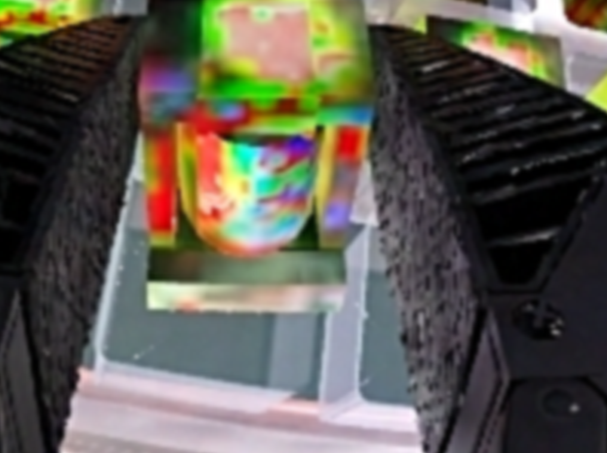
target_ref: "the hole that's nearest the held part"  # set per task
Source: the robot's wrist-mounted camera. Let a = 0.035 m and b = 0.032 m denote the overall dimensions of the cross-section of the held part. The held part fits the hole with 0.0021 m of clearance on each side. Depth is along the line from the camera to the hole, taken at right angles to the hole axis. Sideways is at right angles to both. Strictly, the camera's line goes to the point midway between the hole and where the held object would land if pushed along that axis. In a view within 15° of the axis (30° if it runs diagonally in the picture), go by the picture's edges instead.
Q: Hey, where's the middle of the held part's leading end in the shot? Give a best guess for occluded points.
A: (243, 239)
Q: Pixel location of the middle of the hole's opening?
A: (218, 276)
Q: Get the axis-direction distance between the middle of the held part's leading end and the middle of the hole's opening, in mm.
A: 7.7 mm
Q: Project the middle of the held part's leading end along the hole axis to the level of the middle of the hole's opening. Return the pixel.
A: (235, 252)
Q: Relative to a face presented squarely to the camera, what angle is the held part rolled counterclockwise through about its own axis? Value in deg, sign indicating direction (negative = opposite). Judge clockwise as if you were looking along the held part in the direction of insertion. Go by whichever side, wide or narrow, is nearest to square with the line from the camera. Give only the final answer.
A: 3
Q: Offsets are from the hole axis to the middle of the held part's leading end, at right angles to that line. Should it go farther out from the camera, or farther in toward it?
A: Farther in toward the camera, 6.0 mm.
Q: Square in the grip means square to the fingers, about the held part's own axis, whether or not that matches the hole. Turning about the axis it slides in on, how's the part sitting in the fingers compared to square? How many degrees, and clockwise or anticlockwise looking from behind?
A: 2 degrees anticlockwise
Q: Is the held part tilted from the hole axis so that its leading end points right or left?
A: Right
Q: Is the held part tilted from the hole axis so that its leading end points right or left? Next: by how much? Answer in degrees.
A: Right, 14°
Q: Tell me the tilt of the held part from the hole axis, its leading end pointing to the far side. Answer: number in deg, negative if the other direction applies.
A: -6
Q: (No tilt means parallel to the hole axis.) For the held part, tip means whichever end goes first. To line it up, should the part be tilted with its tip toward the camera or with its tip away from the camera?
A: Tilt it 6° with its tip away from the camera.
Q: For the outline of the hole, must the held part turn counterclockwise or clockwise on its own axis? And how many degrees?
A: Clockwise, 6°
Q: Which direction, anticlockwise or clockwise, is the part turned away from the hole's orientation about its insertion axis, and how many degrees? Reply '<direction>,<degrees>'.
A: anticlockwise,6
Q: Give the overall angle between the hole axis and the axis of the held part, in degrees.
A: 16°
